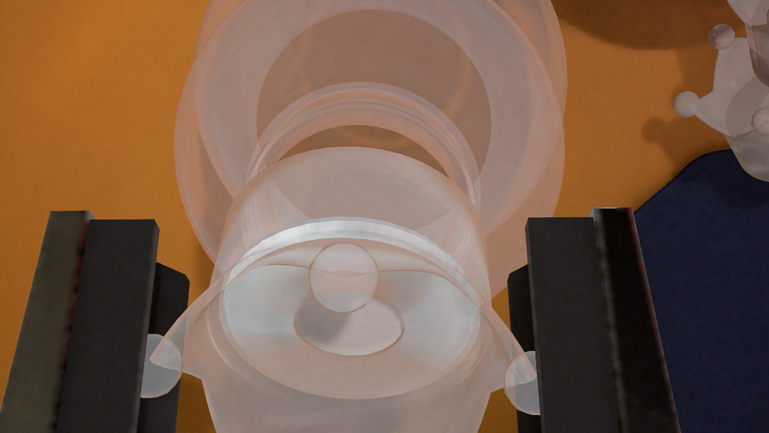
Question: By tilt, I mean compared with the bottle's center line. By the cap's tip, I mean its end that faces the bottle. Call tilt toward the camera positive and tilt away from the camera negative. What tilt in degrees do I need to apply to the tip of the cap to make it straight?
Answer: -22°
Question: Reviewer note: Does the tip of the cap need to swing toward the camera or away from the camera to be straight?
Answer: The tip needs to swing 22° away from the camera.
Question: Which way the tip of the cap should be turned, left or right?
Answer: It should be turned to the right.
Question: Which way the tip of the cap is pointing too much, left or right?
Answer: It points too much to the left.
